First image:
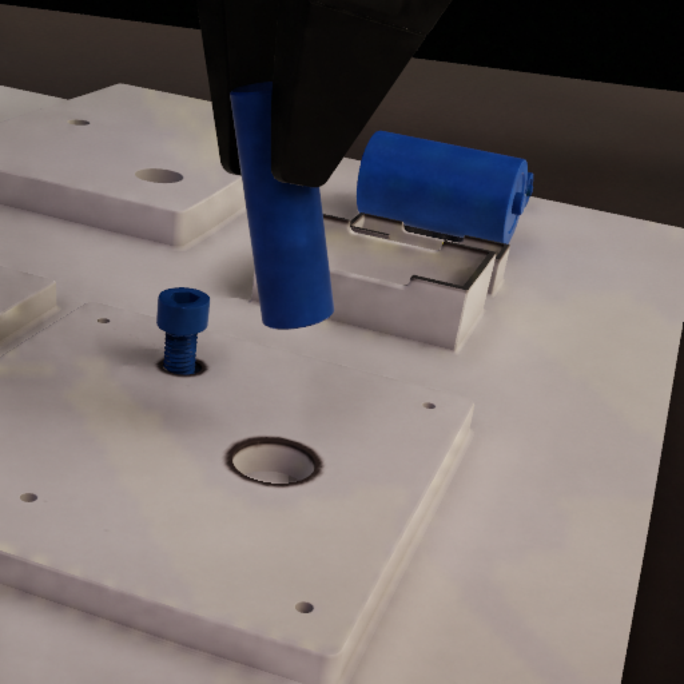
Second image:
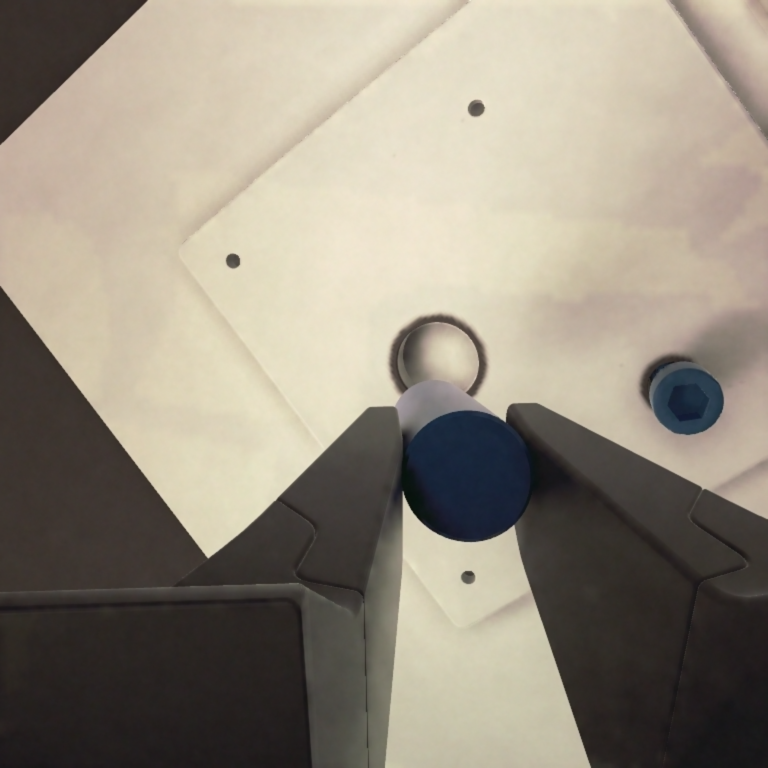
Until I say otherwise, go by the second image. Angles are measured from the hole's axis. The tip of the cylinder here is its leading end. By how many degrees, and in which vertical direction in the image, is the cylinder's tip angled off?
8° down
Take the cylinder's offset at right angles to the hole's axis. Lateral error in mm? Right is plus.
4 mm
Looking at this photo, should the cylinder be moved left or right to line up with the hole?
It should be moved left.
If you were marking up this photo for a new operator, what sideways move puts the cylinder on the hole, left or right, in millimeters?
Left, 4 mm
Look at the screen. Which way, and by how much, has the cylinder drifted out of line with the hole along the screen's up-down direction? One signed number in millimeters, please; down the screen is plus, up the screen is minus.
+5 mm
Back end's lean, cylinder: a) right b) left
a
